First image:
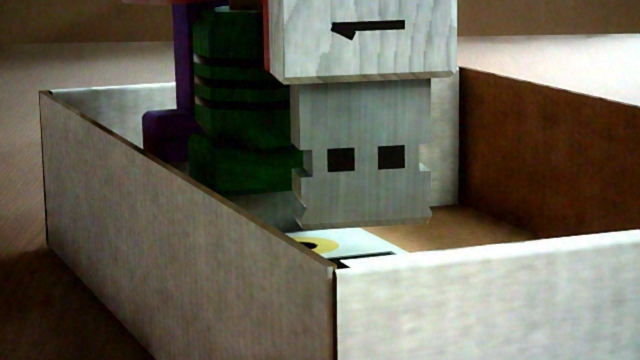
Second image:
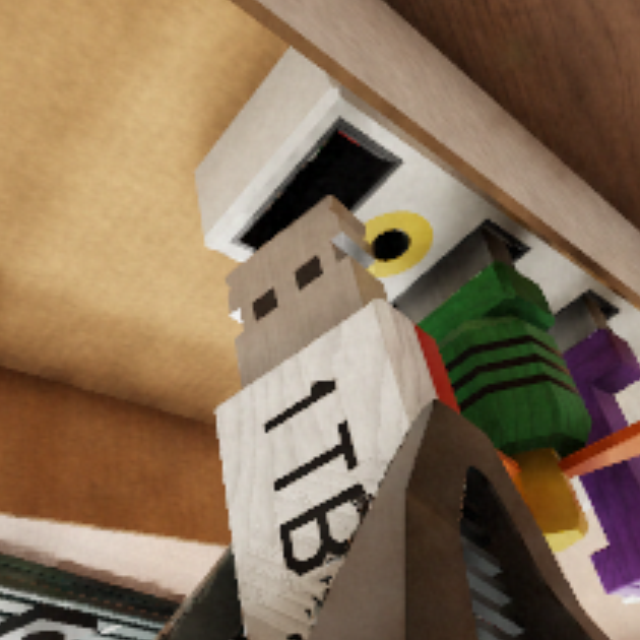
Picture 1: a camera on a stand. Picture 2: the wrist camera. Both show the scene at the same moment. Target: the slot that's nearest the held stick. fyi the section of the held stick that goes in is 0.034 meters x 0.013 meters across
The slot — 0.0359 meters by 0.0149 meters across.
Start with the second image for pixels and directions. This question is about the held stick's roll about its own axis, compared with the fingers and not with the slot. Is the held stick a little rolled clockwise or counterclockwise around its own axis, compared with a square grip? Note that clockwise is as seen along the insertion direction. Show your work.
Across its leading end, its midline runs from (242, 284) to (346, 205)
Square in the fingers, that would run from (251, 289) to (337, 198)
So it's rolled about 10° clockwise
=> Clockwise
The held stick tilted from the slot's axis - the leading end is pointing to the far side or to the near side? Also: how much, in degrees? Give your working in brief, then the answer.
If it were straight, the held stick would be seen about 45° from end-on
It's seen about 44° from end-on
Its rear end leans 45 - 44 = 1° to the near side, so its leading end points to the far side
=> 1° to the far side
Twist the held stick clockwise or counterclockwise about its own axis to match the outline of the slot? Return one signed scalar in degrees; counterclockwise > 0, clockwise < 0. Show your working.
Across its leading end, its midline runs from (242, 284) to (346, 205)
Matched to the slot, that would run from (251, 289) to (337, 198)
So it's rolled about 10° clockwise
=> +10
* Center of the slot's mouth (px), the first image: (332, 267)
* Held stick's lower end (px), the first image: (361, 222)
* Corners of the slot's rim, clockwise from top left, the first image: (250, 267), (387, 253), (415, 267), (273, 283)
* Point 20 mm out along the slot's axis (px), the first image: (331, 192)
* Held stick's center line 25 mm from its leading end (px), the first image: (360, 127)
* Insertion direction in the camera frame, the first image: [0.02, 0.98, 0.18]
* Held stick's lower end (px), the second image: (292, 246)
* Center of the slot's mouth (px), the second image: (314, 203)
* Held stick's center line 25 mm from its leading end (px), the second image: (310, 325)
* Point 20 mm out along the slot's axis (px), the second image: (330, 260)
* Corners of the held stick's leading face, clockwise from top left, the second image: (224, 273), (329, 189), (361, 219), (259, 296)
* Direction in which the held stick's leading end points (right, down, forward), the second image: [-0.19, -0.83, 0.52]
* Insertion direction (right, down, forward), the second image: [-0.20, -0.83, 0.52]
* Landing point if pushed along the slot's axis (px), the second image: (283, 211)
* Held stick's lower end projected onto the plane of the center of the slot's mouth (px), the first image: (362, 269)
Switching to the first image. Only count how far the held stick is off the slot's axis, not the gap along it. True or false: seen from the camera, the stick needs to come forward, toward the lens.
False
